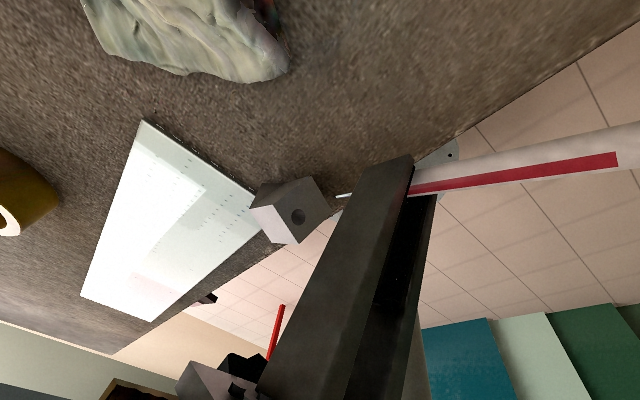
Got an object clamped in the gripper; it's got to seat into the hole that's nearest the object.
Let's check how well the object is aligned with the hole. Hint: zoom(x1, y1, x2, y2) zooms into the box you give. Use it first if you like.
zoom(230, 140, 360, 270)
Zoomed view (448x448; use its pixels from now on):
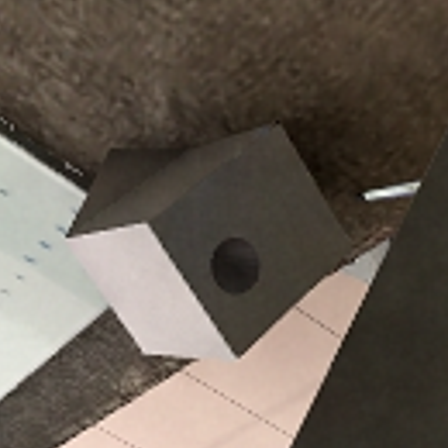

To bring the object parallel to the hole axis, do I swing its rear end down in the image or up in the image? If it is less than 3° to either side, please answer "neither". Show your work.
Leading end at (356, 198)
10 mm back along its center line: (396, 191)
If it were straight, that would be at (396, 191)
The difference has a component of 0.0 px down in the image
At about 6.33 px/mm, that's 0.0 / 6.33 = 0.0 mm
Its rear end leans asin(0.0 / 10) = 0° that way
Final answer: neither

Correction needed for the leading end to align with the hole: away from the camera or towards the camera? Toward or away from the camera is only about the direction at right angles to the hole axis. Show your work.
Leading end at (356, 198), hole at (235, 266)
Gap along the axis ≈ 49.2 mm
Pushed straight in, it lands at (210, 223)
Its miss has a component of 20.3 px towards the camera
Scale that way ≈ 4.02 px/mm
Offset = 20.3 / 4.02 = 5.0 mm
Final answer: away
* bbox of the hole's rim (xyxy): [211, 237, 260, 294]
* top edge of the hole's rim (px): (232, 237)
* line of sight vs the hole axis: 31°
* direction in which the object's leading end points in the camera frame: [-0.59, 0.10, 0.80]
